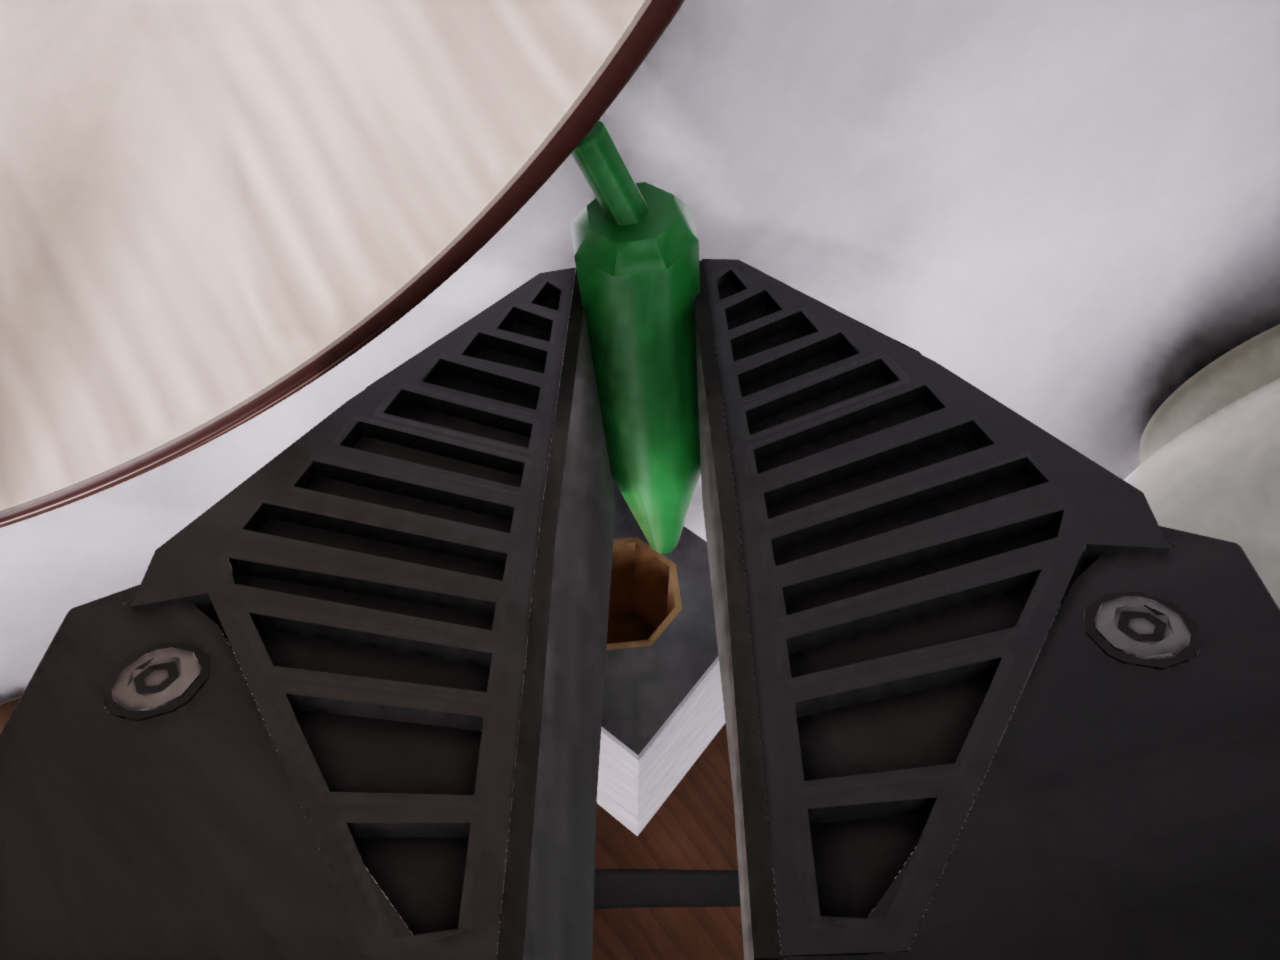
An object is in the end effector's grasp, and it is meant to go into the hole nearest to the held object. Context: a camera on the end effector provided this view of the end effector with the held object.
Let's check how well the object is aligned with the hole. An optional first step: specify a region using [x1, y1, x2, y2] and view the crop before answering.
[500, 360, 920, 780]
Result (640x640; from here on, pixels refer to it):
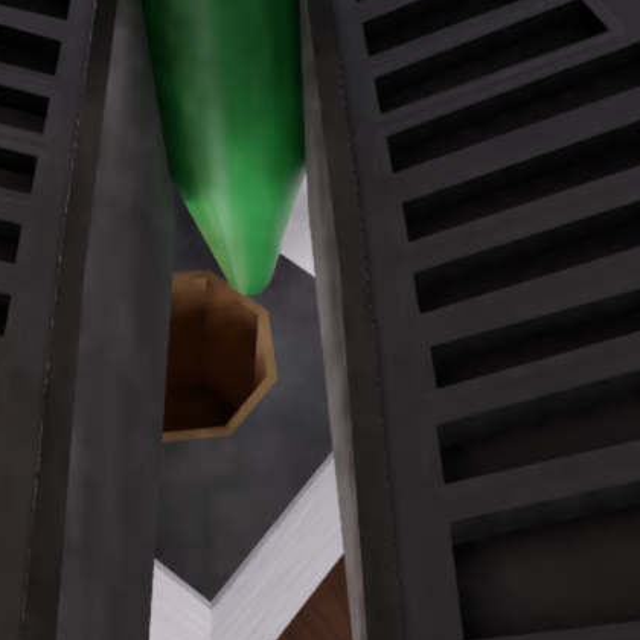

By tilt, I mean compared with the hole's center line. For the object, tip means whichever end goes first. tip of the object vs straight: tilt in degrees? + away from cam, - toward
-6°

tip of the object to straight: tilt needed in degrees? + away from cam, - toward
+6°

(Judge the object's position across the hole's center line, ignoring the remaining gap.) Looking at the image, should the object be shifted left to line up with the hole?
Yes

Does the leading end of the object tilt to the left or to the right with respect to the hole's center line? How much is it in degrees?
right, 5°

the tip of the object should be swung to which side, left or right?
left

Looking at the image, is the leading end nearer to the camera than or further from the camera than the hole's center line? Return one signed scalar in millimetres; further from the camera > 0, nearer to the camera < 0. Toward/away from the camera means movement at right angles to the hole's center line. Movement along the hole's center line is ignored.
4.3

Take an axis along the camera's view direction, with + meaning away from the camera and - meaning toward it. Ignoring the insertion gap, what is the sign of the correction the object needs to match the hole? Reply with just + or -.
-

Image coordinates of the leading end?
[250, 280]

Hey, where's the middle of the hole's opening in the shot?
[181, 353]

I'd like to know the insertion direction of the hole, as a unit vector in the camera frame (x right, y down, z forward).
[-0.01, 0.51, 0.86]

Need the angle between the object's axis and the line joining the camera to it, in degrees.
34°

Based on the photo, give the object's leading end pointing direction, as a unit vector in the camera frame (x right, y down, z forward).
[0.07, 0.60, 0.80]

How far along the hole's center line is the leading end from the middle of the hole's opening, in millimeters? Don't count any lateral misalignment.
3.9 mm

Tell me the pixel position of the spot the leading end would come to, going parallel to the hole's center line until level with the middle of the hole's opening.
[249, 304]
